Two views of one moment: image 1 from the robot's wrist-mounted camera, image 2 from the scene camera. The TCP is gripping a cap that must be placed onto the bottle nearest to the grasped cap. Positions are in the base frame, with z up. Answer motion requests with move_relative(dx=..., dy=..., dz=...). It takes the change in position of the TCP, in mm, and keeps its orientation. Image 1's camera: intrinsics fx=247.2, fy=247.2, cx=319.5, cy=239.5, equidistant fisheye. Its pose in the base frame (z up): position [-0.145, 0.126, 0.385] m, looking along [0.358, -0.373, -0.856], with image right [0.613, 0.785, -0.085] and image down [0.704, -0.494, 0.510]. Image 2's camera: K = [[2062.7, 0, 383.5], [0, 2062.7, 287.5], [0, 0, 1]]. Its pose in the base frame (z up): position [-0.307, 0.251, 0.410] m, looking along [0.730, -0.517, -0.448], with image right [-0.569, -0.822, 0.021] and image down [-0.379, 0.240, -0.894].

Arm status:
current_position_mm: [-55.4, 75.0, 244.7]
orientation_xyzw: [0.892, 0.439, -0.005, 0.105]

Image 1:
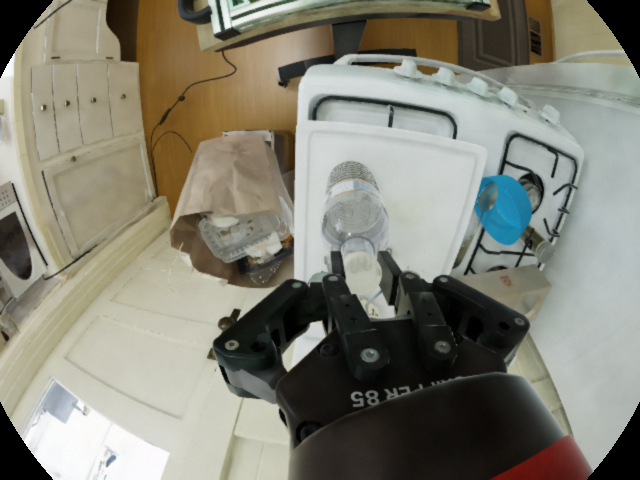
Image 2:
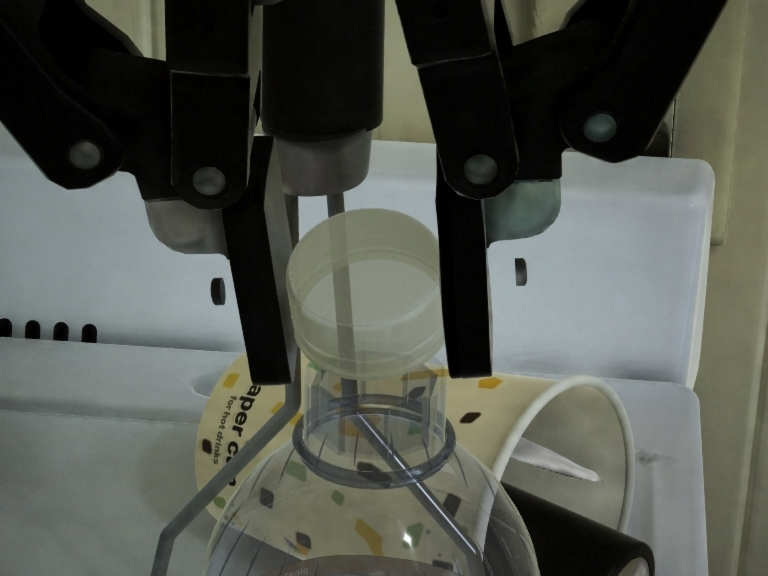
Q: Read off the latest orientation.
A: [0.892, 0.439, -0.005, 0.105]
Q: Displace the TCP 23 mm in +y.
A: move_relative(dx=0.0, dy=23.0, dz=0.0)
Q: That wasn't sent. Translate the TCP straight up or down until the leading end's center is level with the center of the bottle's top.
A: move_relative(dx=0.0, dy=0.0, dz=-12.4)
